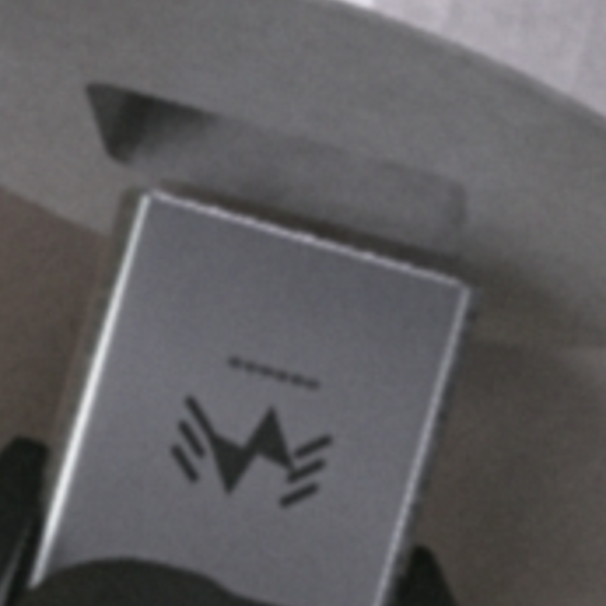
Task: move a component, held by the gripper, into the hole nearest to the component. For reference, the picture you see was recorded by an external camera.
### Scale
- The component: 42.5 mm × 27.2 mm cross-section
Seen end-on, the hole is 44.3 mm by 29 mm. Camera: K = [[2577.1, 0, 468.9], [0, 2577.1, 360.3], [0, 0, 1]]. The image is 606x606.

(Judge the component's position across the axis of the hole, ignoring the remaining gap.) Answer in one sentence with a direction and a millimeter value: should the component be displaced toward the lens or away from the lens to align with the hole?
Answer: It should be displaced 6 mm toward the lens.
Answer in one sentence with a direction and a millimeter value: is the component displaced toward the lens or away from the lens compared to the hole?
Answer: It is displaced 6 mm away from the lens.
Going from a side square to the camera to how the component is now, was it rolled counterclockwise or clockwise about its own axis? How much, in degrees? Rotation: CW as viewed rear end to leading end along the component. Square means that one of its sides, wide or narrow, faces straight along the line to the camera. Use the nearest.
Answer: clockwise, 5 deg
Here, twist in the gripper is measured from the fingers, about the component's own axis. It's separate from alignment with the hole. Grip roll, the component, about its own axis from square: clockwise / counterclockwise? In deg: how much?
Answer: counterclockwise, 1 deg
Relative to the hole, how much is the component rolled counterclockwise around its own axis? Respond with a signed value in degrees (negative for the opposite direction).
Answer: -12
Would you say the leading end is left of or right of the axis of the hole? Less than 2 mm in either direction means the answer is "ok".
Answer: right
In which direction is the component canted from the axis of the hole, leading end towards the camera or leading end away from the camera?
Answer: towards
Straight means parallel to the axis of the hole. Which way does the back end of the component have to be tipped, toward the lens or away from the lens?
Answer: Toward the lens
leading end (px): [301, 236]
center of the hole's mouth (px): [279, 171]
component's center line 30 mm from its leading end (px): [230, 483]
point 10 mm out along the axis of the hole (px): [254, 251]
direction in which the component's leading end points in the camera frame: [0.28, -0.96, 0.01]
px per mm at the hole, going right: 8.7
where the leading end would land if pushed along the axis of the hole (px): [312, 198]
